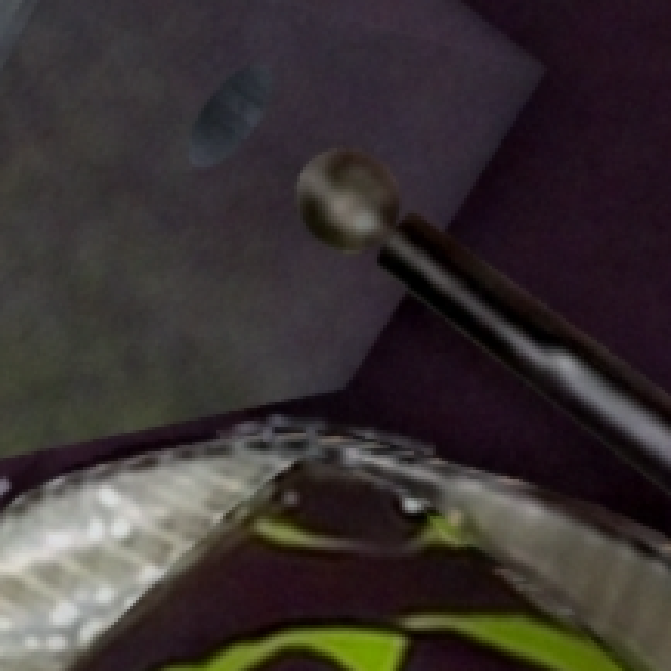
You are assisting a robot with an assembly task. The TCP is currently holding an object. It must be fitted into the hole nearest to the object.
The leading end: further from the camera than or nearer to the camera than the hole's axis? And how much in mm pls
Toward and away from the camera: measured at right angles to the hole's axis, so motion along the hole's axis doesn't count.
2.9 mm further
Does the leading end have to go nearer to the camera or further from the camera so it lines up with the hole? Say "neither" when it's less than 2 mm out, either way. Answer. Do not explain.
nearer
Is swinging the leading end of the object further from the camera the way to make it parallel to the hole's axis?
yes
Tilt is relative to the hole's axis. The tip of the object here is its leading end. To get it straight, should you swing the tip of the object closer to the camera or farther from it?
farther
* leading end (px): (305, 168)
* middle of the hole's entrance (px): (230, 116)
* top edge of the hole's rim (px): (267, 67)
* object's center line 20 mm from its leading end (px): (484, 299)
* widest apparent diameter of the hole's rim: 123 px
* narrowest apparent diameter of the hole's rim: 53 px
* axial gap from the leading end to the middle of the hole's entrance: 7.2 mm
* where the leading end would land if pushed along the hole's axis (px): (244, 121)
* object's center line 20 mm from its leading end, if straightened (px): (475, 299)
